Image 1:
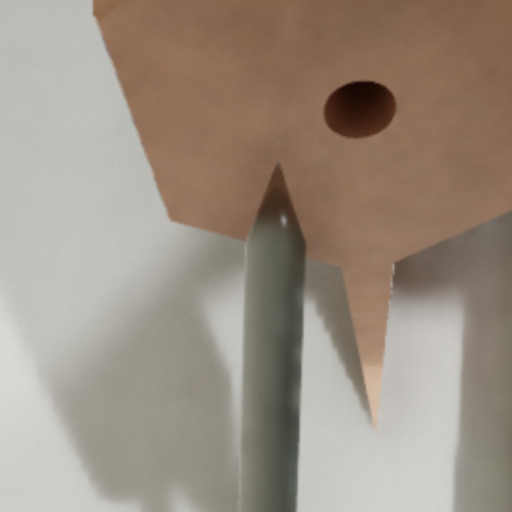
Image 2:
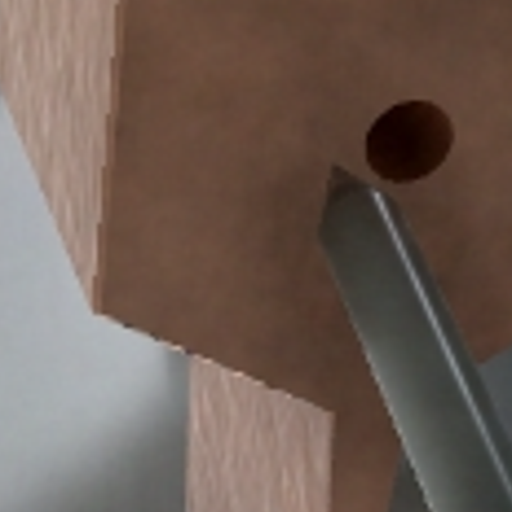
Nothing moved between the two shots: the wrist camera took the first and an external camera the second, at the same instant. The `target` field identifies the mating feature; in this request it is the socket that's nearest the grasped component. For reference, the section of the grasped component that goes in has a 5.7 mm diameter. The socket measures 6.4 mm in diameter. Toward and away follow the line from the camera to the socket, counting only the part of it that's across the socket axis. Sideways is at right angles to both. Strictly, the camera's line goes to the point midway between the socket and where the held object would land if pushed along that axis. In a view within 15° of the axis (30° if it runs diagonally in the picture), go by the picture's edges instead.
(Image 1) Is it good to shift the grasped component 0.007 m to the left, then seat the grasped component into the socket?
No. That move goes the wrong way. Tilt the grasped component's tail end 9.0° nearer to the camera, pivoting on its leading end. Move the grasped component 0.007 m to the right. Then guide it straight in.
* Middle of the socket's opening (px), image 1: (359, 110)
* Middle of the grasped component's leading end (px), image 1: (278, 159)
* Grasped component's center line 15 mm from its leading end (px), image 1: (271, 341)
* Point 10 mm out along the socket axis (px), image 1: (355, 225)
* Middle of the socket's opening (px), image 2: (409, 141)
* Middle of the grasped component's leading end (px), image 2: (332, 162)
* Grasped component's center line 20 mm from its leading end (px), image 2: (420, 363)
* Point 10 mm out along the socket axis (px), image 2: (460, 210)
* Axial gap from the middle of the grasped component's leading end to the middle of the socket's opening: 0.004 m
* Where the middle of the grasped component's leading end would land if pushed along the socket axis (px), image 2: (312, 133)
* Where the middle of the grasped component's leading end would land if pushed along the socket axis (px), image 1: (279, 110)
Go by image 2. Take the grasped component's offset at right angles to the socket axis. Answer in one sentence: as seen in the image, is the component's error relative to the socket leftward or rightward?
Its error is leftward.
